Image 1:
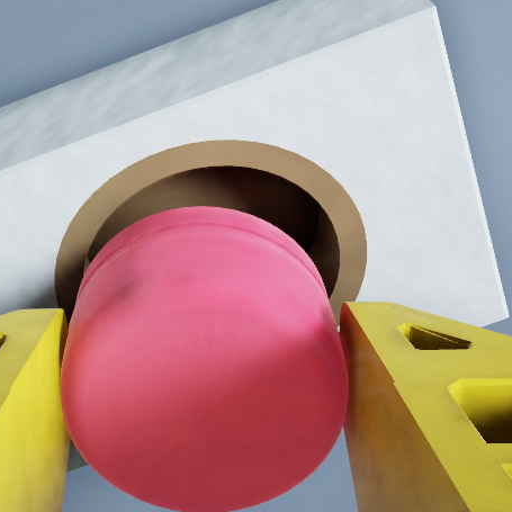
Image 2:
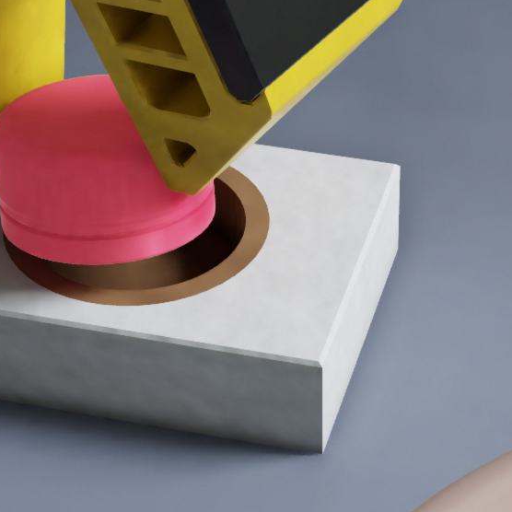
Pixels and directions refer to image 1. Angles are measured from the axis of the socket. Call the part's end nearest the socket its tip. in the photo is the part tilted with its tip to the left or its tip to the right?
right
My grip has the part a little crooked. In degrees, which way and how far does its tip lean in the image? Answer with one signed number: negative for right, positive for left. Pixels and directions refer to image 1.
-5.8°
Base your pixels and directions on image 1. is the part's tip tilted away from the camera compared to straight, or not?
yes
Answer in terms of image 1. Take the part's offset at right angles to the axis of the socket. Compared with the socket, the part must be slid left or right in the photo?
Right
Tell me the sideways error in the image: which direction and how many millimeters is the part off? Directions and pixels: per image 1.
Left, 2.5 mm
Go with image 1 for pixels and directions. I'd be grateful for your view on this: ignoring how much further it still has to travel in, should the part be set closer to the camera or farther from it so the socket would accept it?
closer
